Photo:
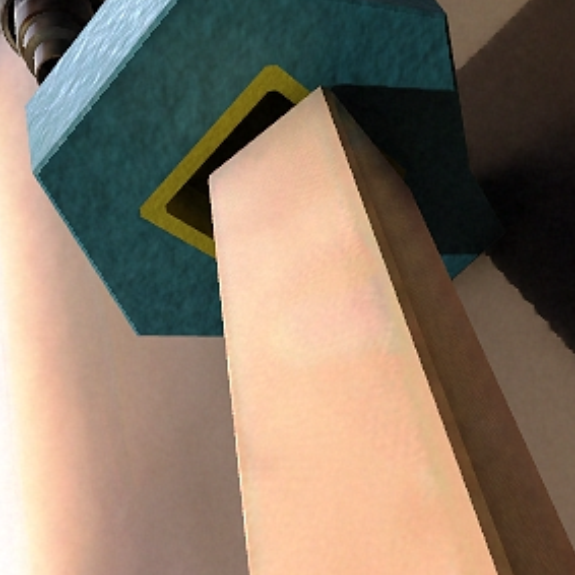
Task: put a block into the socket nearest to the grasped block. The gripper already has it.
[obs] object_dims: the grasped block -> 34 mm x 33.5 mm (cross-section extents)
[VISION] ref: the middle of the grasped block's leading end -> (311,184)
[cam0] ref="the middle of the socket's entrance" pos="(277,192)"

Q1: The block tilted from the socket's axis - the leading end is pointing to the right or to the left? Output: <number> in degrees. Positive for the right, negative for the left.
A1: 4

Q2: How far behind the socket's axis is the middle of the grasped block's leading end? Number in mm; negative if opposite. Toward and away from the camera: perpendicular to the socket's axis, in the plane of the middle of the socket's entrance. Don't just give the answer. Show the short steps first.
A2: Leading end at (311,184), socket at (277,192)
Gap along the axis ≈ 3.7 mm
Pushed straight in, it lands at (307,174)
Its miss has a component of 4.5 px toward the viewer
Scale that way ≈ 3.54 px/mm
Offset = 4.5 / 3.54 = 1.3 mm
So: -1.3

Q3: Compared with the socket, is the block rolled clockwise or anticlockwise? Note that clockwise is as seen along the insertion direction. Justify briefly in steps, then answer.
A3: Across its leading end, its midline runs from (255,227) to (370,138)
Matched to the socket, that would run from (262,234) to (362,131)
So it's rolled about 9° clockwise
So: Clockwise

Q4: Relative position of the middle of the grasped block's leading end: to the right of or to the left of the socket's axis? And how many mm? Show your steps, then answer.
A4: Leading end at (311,184), socket at (277,192)
Gap along the axis ≈ 3.7 mm
Pushed straight in, it lands at (307,174)
Its miss has a component of 34.2 px to the right
Scale that way ≈ 4.34 px/mm
Offset = 34.2 / 4.34 = 7.9 mm
So: Right, 7.9 mm

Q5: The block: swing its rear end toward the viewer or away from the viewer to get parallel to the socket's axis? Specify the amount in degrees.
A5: Away, 10°

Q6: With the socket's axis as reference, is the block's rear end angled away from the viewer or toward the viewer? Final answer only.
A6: Toward

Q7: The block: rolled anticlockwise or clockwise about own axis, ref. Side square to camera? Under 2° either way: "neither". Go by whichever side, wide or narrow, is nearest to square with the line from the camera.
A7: Anticlockwise
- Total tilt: 10°
